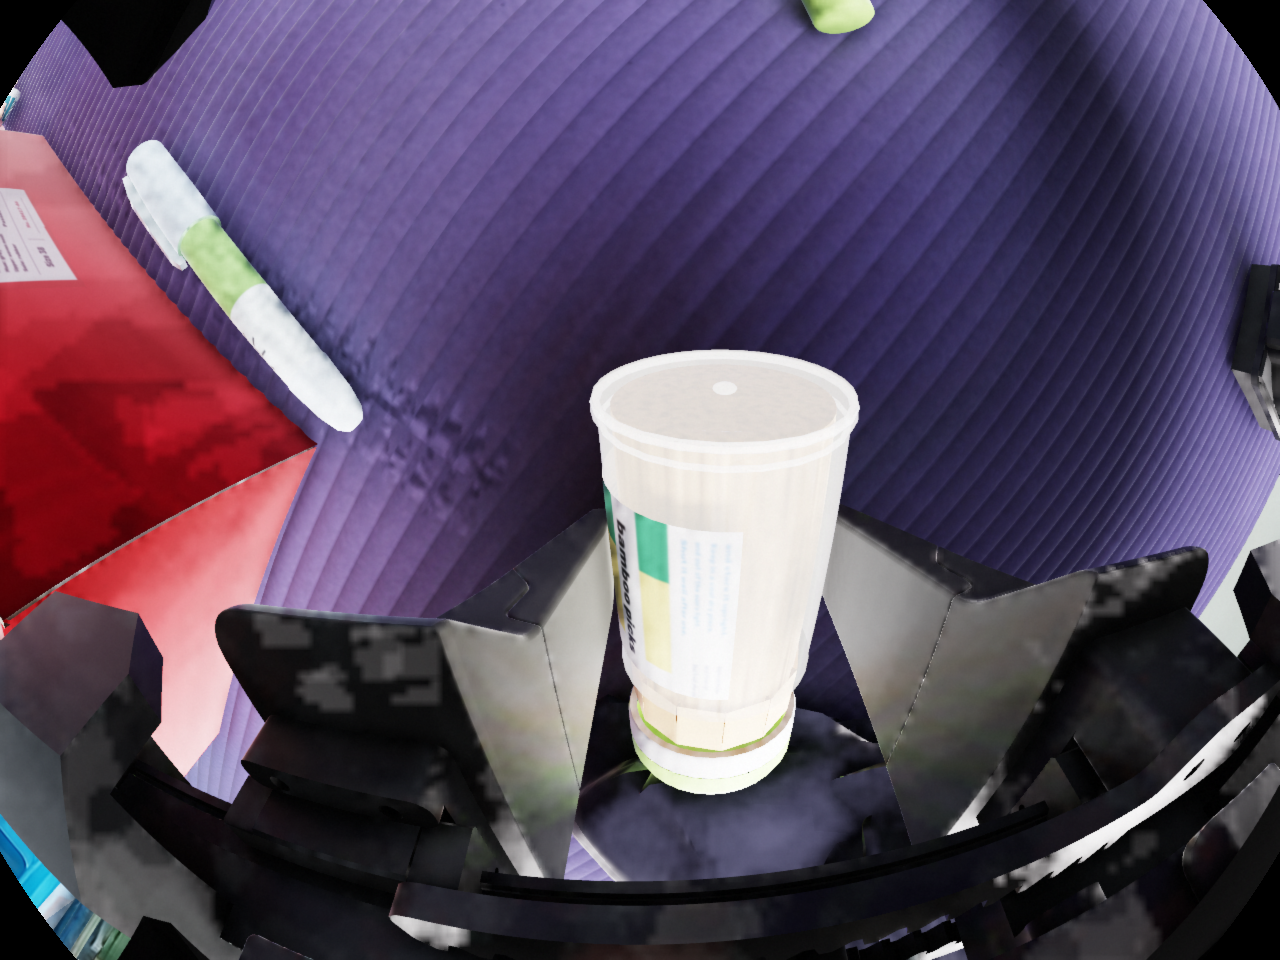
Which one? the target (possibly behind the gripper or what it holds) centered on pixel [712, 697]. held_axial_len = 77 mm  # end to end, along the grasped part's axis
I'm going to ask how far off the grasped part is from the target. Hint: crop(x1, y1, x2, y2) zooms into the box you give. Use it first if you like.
crop(390, 140, 1080, 830)
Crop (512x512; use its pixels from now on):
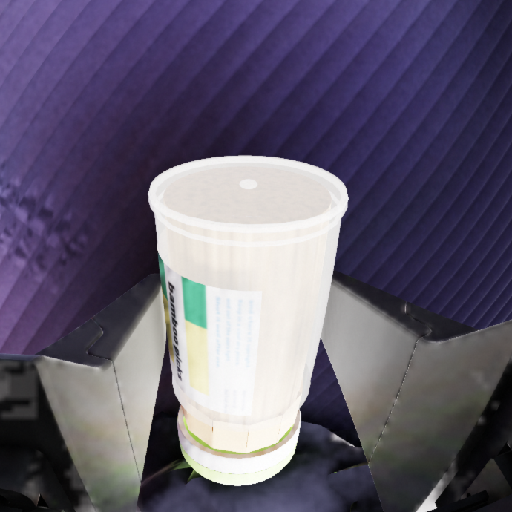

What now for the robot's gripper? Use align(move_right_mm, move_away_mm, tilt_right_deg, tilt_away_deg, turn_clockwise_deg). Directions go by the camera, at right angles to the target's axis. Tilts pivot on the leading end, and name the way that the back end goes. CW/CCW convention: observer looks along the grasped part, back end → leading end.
align(-0.1, 5.3, -2, 12, 0)

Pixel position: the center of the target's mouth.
(239, 413)

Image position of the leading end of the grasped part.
(239, 403)

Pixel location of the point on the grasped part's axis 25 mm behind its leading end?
(242, 352)

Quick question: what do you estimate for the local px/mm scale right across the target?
2.8

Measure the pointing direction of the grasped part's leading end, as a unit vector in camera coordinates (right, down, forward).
[0.06, 0.87, 0.50]

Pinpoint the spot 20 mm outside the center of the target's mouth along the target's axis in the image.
(240, 370)

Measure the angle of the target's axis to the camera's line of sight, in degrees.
47

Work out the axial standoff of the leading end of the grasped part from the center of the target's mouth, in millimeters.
9.4

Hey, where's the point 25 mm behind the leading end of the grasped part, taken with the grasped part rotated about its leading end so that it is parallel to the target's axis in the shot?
(240, 342)

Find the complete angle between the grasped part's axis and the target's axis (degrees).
12
